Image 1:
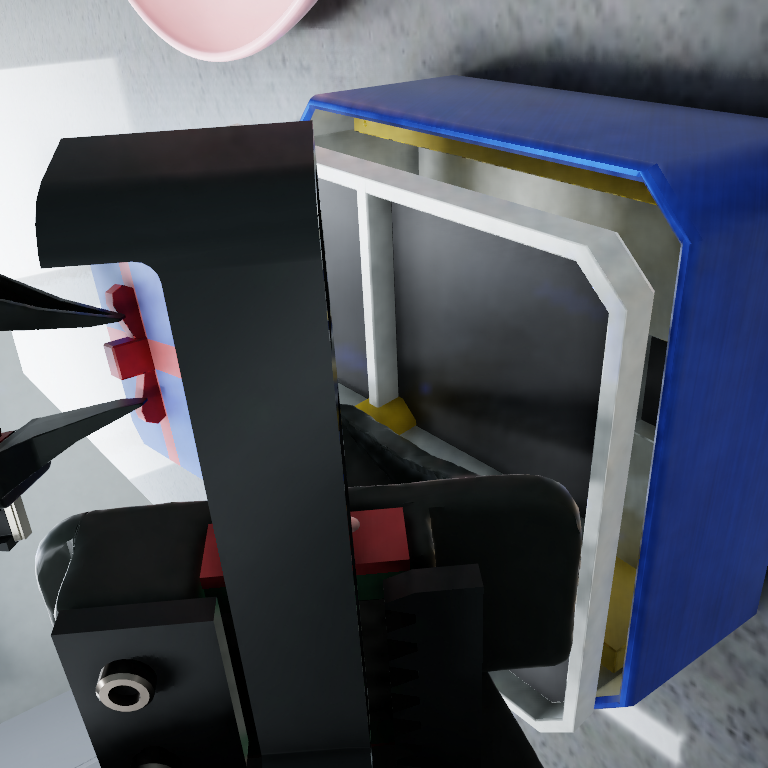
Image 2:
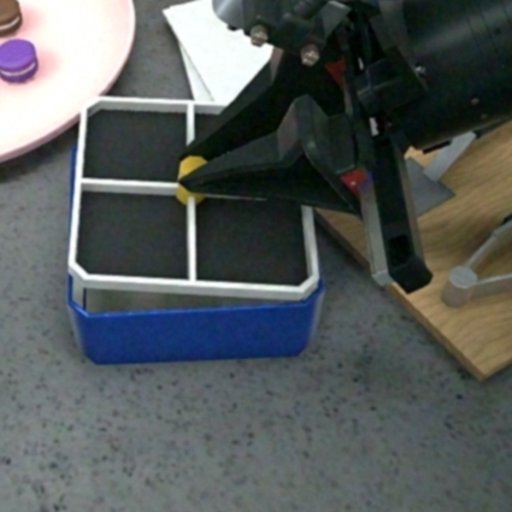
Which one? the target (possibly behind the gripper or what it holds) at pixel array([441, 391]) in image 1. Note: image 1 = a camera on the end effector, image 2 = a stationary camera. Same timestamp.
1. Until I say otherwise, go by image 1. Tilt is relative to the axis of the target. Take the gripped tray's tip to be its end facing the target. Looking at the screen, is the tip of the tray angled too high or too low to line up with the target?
Too high
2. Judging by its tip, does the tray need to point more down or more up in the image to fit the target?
down
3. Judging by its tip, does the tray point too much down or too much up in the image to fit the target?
up
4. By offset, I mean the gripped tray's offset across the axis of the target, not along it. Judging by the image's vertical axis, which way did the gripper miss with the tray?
Down
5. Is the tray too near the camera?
Yes
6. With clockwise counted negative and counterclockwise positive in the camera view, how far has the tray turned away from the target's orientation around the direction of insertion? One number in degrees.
-3.2°
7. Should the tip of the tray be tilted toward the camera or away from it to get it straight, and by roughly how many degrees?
Toward the camera, 3.9°
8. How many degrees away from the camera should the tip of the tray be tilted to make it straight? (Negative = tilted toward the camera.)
-3.9°
